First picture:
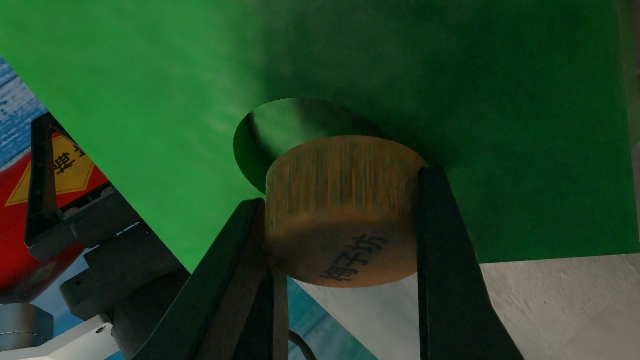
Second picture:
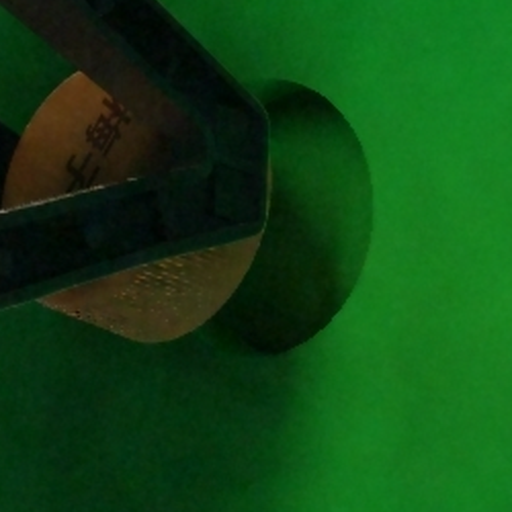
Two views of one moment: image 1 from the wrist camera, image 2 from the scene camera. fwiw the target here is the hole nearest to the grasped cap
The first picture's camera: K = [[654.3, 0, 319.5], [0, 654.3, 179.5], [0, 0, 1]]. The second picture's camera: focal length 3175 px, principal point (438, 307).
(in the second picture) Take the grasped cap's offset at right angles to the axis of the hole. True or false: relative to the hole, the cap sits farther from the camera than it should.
True
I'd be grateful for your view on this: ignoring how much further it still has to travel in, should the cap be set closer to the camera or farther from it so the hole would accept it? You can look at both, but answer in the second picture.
closer
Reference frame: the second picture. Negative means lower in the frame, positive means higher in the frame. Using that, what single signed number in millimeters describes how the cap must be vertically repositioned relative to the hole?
+1 mm
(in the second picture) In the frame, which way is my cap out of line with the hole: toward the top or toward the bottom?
bottom
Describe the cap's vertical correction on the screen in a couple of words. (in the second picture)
Move it up
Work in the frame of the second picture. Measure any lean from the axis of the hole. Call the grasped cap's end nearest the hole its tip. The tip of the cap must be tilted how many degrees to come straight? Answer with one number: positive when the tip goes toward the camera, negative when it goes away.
-10°
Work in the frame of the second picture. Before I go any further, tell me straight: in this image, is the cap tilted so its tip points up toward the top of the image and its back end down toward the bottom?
No
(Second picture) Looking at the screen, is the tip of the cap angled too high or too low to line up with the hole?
Too low
